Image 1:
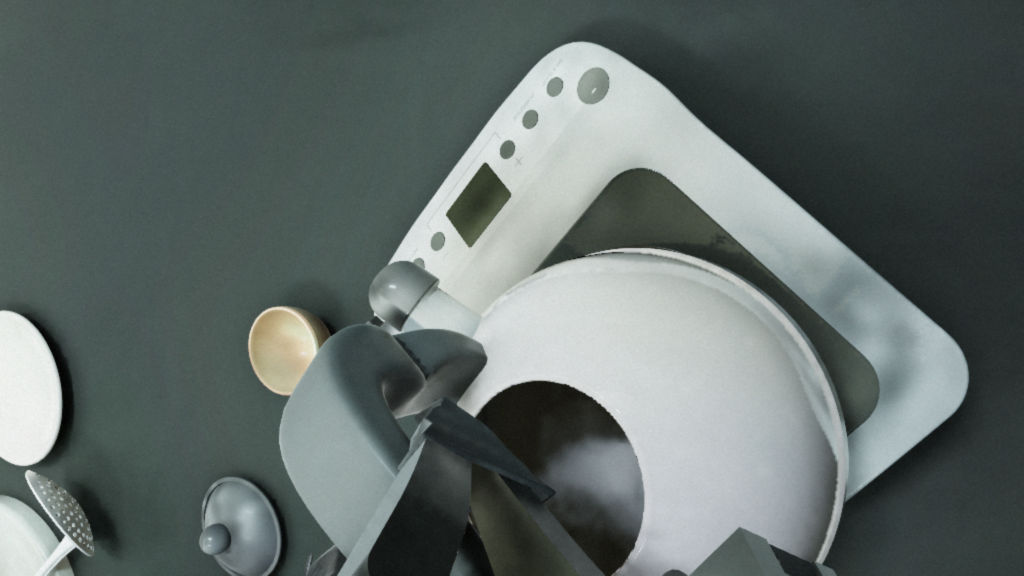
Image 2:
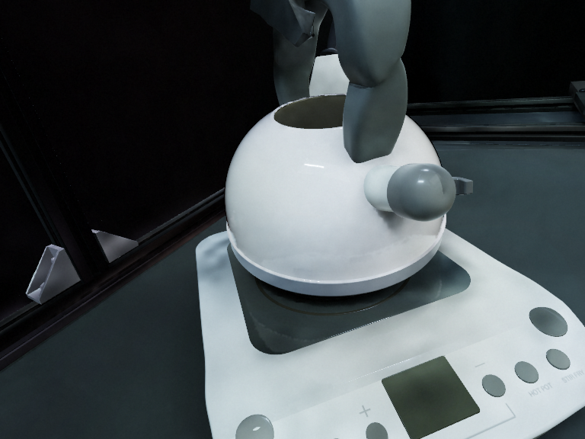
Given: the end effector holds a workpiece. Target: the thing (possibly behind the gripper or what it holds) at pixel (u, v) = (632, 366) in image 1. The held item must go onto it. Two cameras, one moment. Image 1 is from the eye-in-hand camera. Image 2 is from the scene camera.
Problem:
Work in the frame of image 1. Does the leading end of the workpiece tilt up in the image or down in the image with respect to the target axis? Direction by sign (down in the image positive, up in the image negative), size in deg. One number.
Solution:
5.7

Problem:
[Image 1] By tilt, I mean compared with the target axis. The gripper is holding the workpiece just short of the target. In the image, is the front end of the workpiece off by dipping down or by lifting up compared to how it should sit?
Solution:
down

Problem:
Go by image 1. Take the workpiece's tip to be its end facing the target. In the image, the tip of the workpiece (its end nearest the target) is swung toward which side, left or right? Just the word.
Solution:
right

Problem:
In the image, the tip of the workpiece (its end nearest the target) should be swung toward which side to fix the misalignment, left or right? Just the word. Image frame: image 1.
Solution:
left

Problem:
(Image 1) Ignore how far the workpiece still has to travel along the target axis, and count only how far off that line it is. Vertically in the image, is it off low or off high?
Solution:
Low

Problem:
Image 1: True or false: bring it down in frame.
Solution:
False
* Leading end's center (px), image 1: (642, 438)
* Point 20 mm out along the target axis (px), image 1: (615, 378)
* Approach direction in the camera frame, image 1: [0.44, -0.10, 0.89]
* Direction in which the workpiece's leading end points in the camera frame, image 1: [0.52, 0.00, 0.86]
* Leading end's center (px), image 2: (331, 219)
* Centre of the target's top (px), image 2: (333, 263)
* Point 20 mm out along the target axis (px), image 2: (330, 233)
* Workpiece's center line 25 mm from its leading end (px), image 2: (329, 183)
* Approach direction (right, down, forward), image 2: [0.14, 0.88, 0.45]
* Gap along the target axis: 16.9 mm
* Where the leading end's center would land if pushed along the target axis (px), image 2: (334, 242)
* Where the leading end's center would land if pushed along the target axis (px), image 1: (656, 425)

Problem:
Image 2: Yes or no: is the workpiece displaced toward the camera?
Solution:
No

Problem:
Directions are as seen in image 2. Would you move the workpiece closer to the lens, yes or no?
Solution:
Yes
